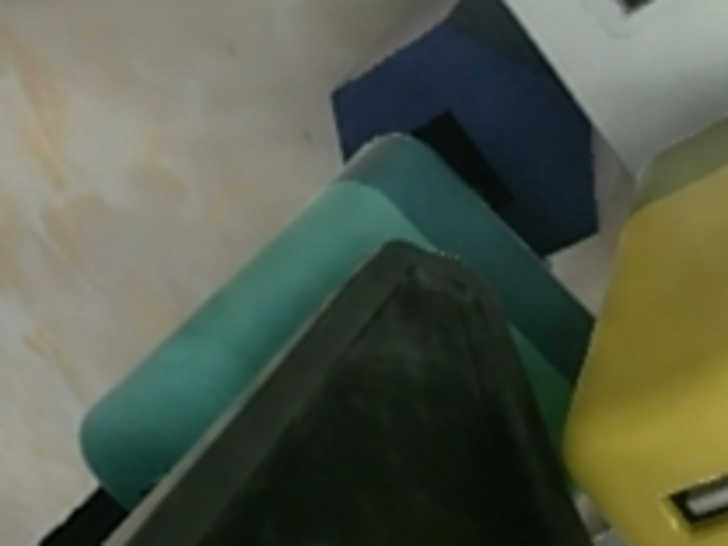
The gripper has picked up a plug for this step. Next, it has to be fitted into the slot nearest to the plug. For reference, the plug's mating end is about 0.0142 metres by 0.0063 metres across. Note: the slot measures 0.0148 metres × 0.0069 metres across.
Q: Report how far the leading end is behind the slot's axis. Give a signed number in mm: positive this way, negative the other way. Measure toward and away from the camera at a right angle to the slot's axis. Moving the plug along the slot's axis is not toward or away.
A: 4.9
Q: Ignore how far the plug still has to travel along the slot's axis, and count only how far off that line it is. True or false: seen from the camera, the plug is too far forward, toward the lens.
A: False
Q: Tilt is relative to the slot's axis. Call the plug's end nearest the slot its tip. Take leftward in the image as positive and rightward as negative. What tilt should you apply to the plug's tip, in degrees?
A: 5°
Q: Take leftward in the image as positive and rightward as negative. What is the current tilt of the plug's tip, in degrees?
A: -5°
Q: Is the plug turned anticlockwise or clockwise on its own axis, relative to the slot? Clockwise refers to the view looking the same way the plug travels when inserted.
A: Anticlockwise
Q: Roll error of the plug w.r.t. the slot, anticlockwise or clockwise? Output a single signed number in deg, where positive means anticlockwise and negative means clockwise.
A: 12
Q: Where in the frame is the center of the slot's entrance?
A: (462, 166)
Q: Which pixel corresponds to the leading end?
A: (505, 230)
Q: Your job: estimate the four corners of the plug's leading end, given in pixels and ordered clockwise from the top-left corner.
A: (455, 202), (481, 180), (556, 258), (529, 278)
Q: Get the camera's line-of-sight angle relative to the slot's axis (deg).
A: 34°
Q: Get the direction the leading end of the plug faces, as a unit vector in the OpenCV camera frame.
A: [0.49, -0.33, 0.81]
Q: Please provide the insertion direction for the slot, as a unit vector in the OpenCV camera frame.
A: [0.41, -0.38, 0.83]
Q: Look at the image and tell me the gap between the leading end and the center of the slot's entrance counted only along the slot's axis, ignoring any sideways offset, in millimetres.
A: 1.4 mm
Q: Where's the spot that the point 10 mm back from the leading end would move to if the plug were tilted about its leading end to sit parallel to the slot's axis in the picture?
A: (485, 274)
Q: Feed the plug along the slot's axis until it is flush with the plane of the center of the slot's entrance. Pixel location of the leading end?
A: (508, 224)
